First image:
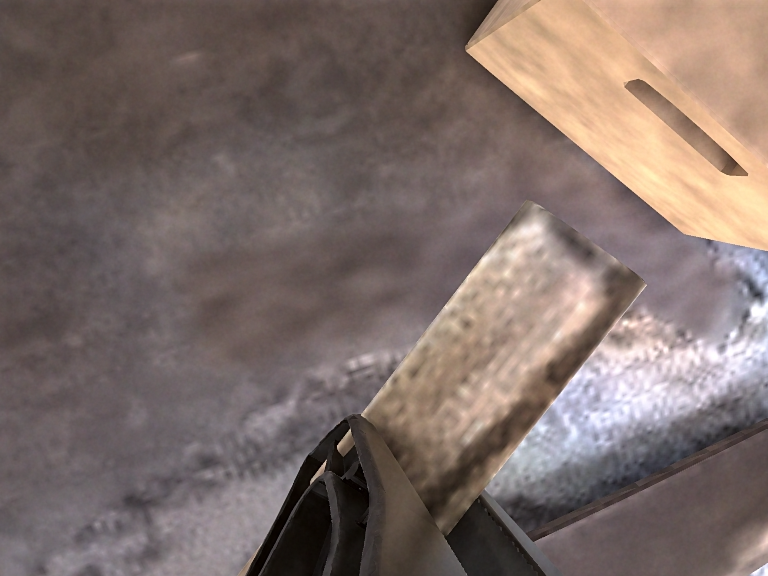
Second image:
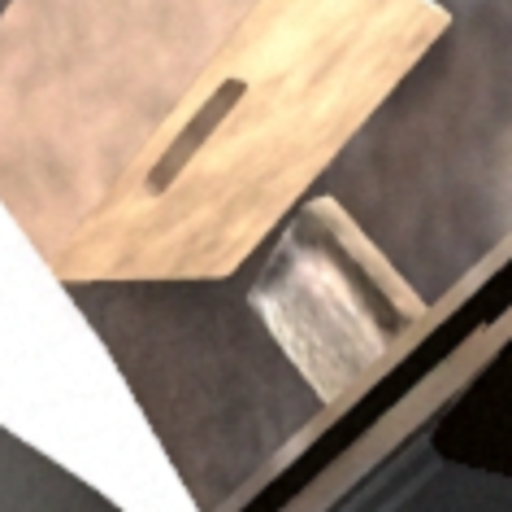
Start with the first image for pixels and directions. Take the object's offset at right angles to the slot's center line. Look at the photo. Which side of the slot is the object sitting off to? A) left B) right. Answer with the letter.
A
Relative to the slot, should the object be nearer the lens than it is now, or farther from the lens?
Nearer
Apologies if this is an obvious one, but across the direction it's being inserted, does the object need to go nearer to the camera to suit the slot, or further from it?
nearer
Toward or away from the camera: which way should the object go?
Toward the camera
